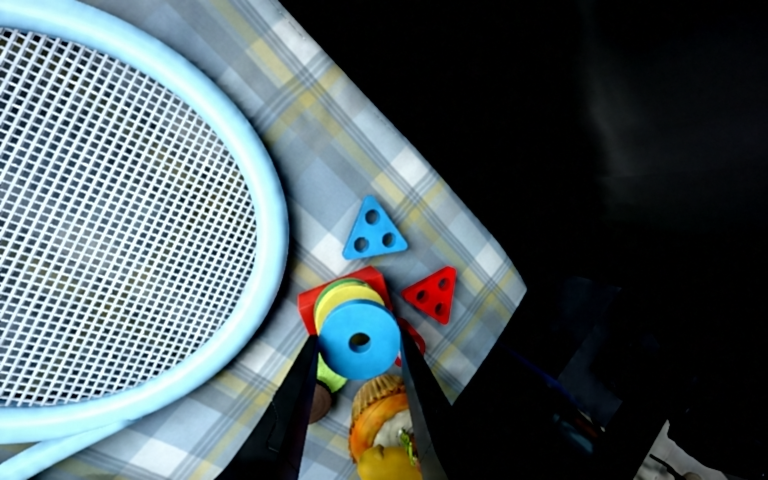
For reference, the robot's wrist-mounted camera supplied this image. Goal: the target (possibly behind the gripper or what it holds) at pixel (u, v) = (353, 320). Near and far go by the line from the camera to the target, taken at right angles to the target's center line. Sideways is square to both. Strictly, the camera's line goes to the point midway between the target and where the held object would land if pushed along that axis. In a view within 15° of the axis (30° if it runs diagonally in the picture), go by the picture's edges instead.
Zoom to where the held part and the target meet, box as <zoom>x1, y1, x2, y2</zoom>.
<zoom>260, 240, 420, 400</zoom>
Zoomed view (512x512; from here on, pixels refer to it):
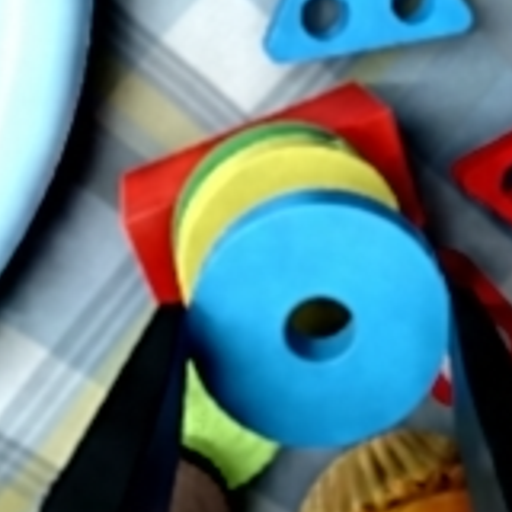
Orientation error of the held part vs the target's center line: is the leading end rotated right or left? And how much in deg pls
13° right
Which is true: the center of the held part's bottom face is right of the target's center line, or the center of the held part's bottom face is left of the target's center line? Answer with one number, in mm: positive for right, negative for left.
0
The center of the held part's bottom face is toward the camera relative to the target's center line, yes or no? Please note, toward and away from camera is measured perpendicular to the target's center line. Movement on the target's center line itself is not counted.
no
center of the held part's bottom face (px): (320, 305)
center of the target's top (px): (297, 256)
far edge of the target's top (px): (340, 348)
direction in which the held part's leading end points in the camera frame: [-0.07, -0.16, 0.98]
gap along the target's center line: 16 mm
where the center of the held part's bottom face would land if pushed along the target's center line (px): (301, 265)
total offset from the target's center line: 2 mm
